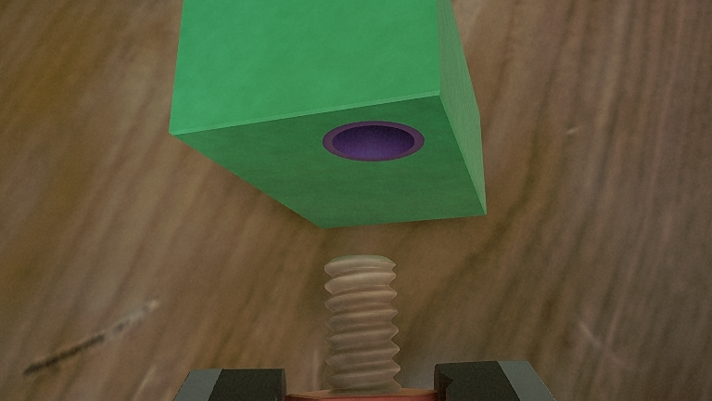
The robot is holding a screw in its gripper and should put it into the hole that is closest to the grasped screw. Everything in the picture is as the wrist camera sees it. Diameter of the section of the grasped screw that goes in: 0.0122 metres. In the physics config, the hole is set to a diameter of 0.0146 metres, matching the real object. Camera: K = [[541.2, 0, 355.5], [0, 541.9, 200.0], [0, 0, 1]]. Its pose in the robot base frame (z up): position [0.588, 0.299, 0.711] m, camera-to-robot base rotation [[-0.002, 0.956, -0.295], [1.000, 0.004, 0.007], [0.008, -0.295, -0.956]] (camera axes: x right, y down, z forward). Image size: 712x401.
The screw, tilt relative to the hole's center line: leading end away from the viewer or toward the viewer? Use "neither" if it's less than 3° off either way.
neither
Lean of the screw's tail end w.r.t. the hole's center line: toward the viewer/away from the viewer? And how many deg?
away, 1°
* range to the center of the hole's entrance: 9.7 cm
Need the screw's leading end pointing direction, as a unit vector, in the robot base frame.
[-1.00, -0.03, 0.01]
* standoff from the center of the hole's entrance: 20 mm
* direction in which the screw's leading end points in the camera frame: [-0.02, -0.96, 0.28]
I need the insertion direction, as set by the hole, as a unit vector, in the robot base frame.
[-1.00, 0.00, 0.00]
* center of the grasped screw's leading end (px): [359, 260]
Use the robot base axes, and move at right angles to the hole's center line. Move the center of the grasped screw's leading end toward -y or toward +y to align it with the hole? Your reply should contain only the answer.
+y
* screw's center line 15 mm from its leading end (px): [362, 350]
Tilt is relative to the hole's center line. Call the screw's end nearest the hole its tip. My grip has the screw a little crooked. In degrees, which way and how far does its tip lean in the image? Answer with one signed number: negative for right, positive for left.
2°
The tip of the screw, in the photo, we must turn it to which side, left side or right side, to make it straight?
right
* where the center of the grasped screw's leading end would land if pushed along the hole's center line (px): [359, 150]
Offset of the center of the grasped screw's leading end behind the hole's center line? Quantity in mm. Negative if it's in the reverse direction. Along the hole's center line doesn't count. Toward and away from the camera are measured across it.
3
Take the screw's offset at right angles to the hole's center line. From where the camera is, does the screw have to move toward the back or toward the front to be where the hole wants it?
front
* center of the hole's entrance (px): [373, 142]
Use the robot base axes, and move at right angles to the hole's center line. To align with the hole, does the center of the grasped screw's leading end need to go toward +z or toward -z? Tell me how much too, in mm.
+z, 3 mm
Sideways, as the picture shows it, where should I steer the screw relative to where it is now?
Further right
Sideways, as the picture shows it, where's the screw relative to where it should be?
Too far left
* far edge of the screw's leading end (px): [360, 266]
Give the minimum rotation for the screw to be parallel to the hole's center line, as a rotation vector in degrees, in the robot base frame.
[0, -1, -2]
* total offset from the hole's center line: 4 mm
